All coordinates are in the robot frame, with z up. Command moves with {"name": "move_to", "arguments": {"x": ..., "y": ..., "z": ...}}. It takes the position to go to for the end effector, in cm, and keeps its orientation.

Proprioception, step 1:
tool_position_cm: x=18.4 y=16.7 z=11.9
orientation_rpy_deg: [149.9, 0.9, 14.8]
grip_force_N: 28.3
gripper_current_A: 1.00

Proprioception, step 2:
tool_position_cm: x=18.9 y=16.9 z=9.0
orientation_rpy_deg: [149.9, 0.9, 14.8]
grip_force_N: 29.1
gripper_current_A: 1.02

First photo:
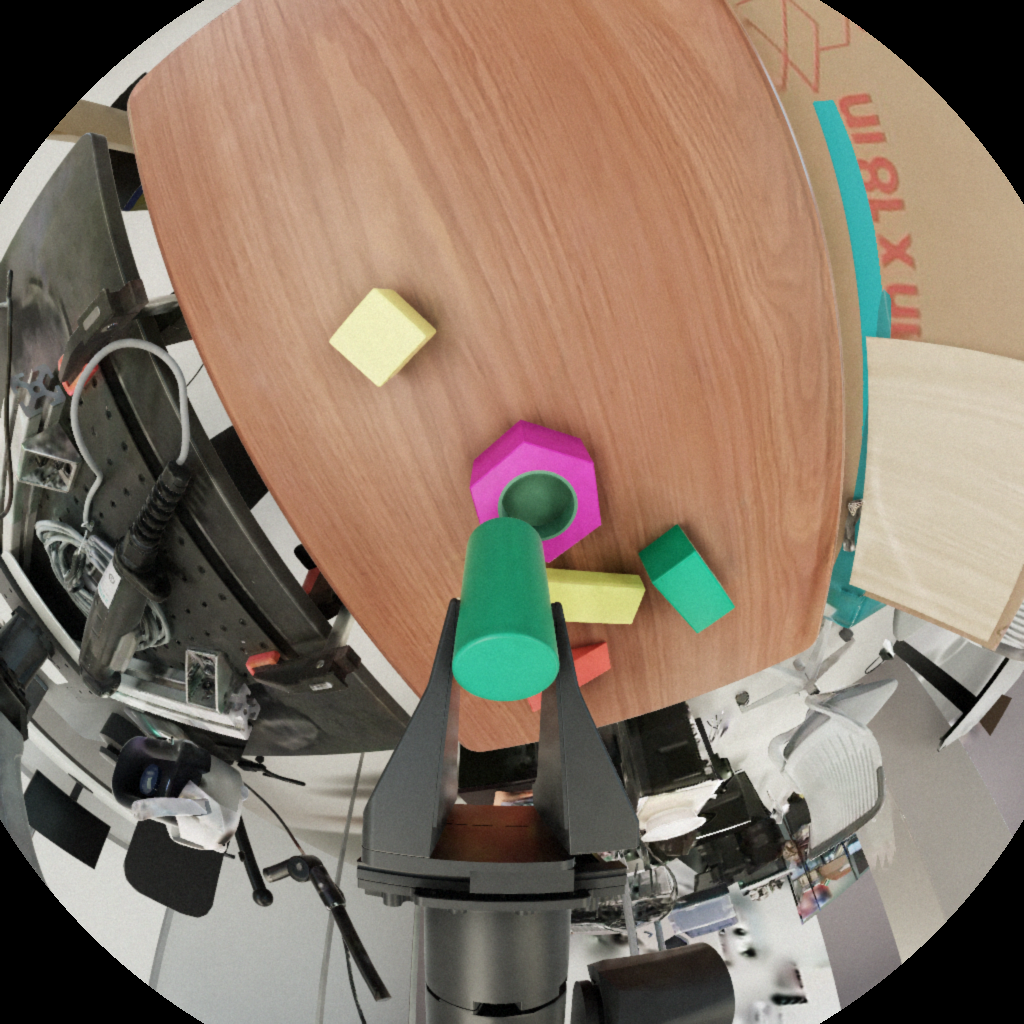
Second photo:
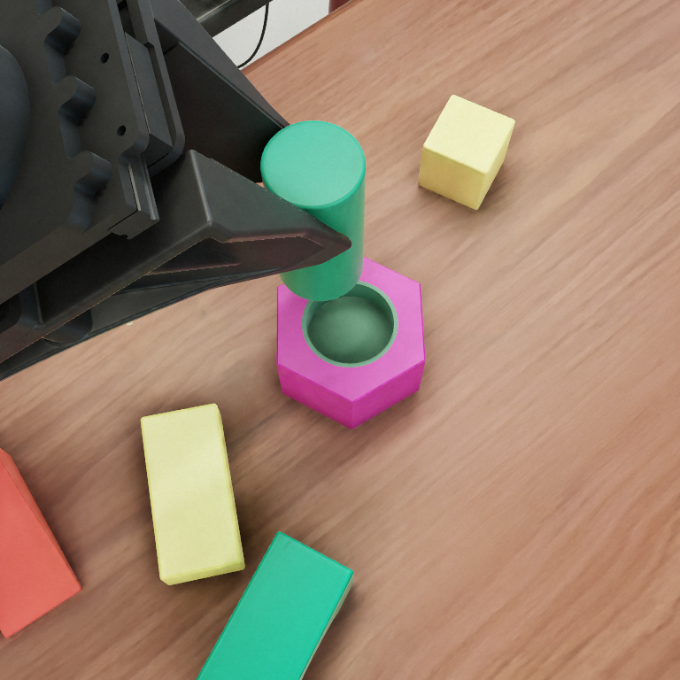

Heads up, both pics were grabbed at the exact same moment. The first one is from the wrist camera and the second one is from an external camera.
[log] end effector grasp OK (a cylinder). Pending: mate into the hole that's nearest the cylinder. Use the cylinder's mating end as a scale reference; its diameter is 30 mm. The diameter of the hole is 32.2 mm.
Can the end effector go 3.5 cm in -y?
{"name": "move_to", "arguments": {"x": 18.9, "y": 13.4, "z": 9.0}}
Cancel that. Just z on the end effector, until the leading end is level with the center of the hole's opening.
{"name": "move_to", "arguments": {"x": 18.9, "y": 16.9, "z": 6.6}}
